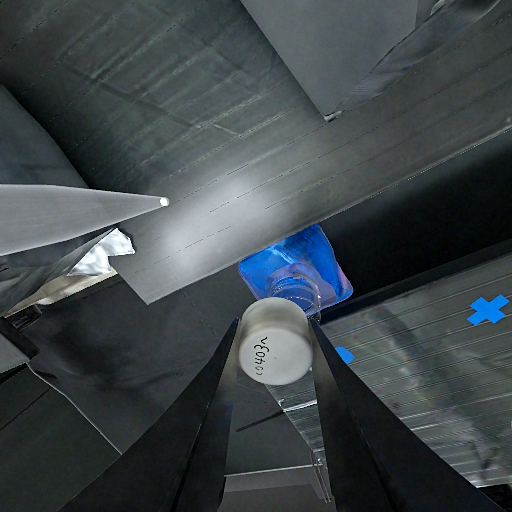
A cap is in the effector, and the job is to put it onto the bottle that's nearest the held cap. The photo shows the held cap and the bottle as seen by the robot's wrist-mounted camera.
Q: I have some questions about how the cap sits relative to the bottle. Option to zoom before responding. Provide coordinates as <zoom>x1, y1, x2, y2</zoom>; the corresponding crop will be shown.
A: <zoom>210, 220, 380, 390</zoom>
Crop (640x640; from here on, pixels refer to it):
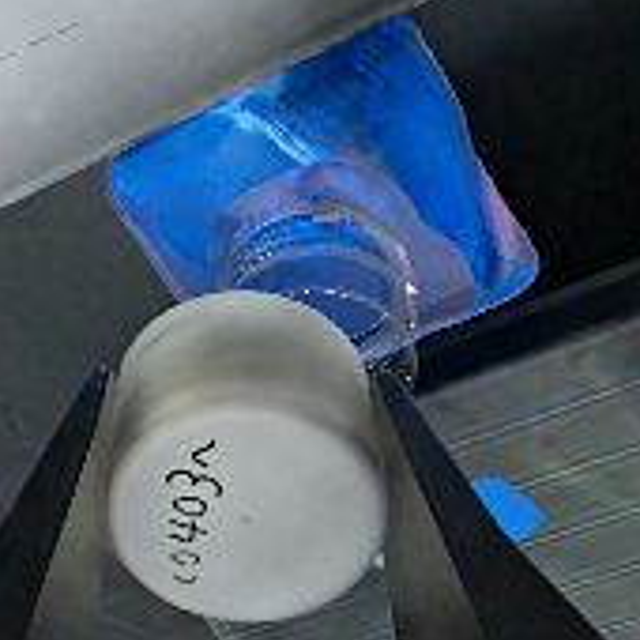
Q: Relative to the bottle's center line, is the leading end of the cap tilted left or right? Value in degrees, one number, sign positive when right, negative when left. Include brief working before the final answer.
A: Leading end at (241, 399)
20 mm back along its center line: (245, 490)
If it were straight, that would be at (236, 493)
The difference has a component of 8.5 px right
At about 7.16 px/mm, that's 8.5 / 7.16 = 1.2 mm
Its back end leans asin(1.2 / 20) = 3° that way, so its leading end points left
Answer: -3
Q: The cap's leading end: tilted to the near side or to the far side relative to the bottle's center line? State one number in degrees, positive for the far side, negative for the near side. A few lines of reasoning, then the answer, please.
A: If it were straight, the cap would be seen about 39° from end-on
It's seen about 37° from end-on
Its back end leans 39 - 37 = 2° to the near side, so its leading end points to the far side
Answer: 2
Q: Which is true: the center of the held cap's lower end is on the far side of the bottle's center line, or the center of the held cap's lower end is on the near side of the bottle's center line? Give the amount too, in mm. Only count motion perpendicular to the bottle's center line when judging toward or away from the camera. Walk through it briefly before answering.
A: Leading end at (241, 399), bottle at (314, 373)
Gap along the axis ≈ 6.9 mm
Pushed straight on, it lands at (243, 372)
Its miss has a component of 1.4 px to the far side
Scale that way ≈ 4.93 px/mm
Offset = 1.4 / 4.93 = 0.3 mm
Answer: 0.3 mm to the far side
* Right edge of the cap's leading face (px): (369, 399)
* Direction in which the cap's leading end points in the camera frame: [0.05, -0.35, 0.94]
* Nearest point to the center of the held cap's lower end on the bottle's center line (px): (315, 400)
